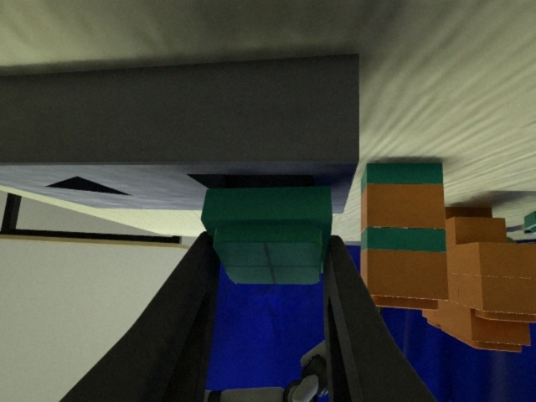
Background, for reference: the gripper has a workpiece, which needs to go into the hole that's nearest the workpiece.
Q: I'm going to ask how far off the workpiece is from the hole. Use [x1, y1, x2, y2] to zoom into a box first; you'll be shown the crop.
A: [100, 60, 390, 350]
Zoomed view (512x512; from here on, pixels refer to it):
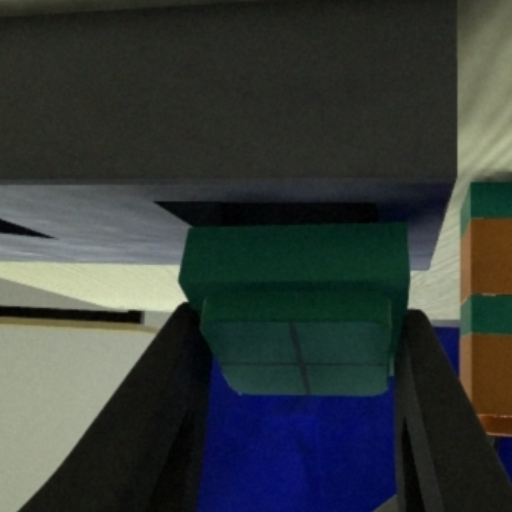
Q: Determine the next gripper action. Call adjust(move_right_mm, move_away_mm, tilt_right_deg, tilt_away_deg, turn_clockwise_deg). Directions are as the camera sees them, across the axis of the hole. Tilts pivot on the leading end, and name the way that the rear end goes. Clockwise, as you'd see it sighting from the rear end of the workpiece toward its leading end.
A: adjust(-4.3, -0.5, 1, 25, -2)
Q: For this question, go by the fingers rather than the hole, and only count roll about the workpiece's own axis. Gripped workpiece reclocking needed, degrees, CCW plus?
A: -4°
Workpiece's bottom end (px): (305, 283)
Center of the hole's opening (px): (282, 226)
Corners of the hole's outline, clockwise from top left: (151, 201), (375, 201), (383, 246), (219, 244)
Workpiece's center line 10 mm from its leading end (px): (302, 337)
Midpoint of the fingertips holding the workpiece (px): (301, 324)
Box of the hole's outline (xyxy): [151, 201, 383, 246]
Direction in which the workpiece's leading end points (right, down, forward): [0.06, -0.81, 0.58]
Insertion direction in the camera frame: [0.05, -0.98, 0.18]
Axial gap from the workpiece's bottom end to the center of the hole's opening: 9 mm
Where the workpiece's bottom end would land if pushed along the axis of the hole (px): (308, 228)
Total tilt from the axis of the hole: 25 degrees
